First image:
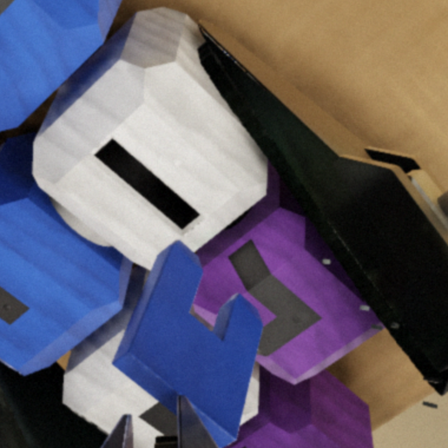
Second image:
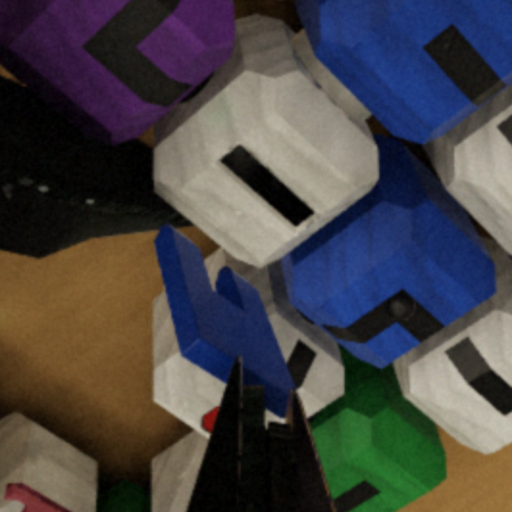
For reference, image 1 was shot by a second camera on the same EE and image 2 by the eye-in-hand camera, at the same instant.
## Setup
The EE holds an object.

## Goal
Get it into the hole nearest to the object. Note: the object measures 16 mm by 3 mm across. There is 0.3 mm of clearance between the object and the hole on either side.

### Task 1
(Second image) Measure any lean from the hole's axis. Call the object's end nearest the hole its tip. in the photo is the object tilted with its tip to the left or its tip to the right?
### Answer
left

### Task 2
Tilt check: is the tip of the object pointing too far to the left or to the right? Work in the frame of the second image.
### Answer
left

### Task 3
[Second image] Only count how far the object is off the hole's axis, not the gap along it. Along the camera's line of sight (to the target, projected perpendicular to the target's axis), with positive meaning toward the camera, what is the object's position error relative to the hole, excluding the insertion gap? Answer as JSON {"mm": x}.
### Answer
{"mm": 4}

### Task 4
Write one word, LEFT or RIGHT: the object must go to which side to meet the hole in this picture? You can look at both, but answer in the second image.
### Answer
RIGHT

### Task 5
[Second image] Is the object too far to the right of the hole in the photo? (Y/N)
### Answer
N
